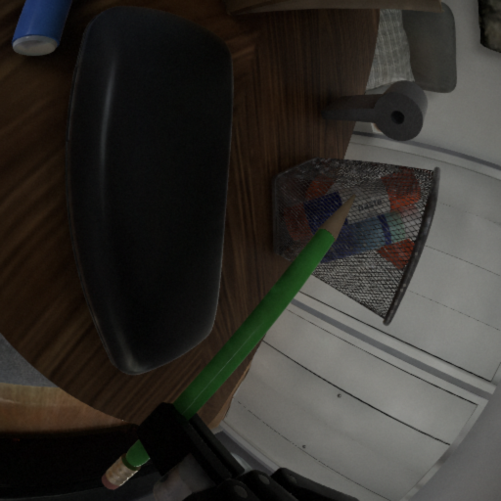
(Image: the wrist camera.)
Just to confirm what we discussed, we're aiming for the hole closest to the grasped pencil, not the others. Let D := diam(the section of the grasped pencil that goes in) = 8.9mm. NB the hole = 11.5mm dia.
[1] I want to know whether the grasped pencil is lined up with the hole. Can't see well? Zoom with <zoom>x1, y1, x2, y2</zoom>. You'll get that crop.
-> <zoom>300, 70, 480, 250</zoom>
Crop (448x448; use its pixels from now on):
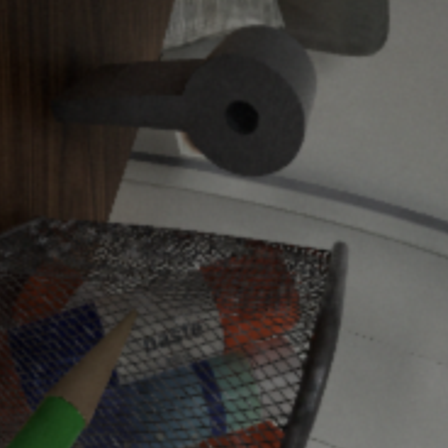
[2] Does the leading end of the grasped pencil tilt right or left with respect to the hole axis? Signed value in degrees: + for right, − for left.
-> 3
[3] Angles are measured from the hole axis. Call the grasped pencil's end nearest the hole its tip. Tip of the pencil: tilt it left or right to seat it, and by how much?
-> Left by 3°
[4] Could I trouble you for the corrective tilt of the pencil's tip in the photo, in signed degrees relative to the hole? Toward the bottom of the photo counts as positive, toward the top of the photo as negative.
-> +12°
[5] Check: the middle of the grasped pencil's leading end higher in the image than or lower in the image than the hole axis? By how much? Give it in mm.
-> 2 mm higher
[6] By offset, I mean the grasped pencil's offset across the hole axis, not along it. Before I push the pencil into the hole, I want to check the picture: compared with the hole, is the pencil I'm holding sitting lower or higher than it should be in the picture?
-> higher
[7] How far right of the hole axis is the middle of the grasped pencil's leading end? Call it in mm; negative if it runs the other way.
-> 2
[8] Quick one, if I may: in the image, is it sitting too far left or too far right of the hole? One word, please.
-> right
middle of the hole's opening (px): (241, 117)
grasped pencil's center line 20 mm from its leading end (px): (80, 390)
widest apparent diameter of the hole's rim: 37 px
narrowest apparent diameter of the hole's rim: 31 px
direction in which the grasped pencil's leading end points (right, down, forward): [0.63, -0.75, 0.20]
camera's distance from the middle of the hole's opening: 21.9 cm
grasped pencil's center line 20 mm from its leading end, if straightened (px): (91, 380)
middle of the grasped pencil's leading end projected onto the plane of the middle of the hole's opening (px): (249, 115)
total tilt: 13°
